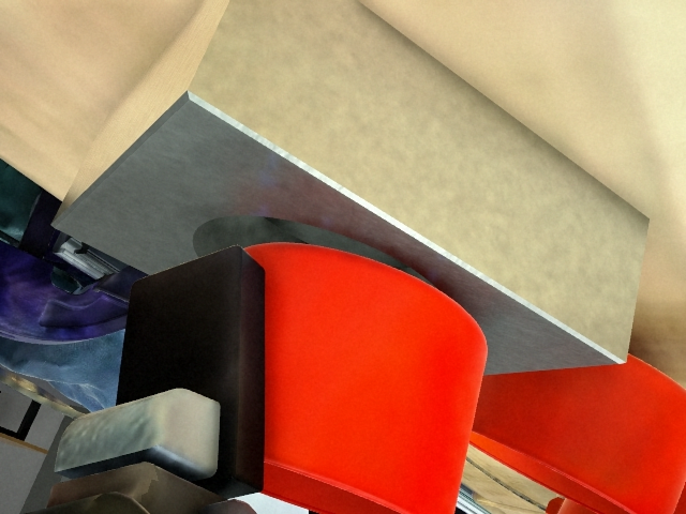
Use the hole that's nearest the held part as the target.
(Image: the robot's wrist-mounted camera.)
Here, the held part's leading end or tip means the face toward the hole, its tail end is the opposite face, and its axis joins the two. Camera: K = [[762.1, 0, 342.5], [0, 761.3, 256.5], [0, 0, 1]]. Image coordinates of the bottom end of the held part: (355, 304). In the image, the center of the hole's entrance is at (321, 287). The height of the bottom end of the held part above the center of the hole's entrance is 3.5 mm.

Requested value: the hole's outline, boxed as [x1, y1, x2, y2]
[193, 215, 453, 343]
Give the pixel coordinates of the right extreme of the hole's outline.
(449, 330)
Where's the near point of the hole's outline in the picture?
(335, 232)
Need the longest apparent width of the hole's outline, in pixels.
274 px
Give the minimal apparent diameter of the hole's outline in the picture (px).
96 px
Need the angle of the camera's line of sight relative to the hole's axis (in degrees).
70°
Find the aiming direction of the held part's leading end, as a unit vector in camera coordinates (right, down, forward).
[0.30, -0.87, 0.39]
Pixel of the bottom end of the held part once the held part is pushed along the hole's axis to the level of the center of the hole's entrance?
(361, 287)
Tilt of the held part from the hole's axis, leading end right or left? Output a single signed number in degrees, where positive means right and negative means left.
+1
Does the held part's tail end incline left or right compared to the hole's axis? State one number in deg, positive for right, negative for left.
-1
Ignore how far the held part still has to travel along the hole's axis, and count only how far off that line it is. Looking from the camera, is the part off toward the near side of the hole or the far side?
Near side
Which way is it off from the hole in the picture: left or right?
Right
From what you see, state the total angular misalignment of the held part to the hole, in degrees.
1°
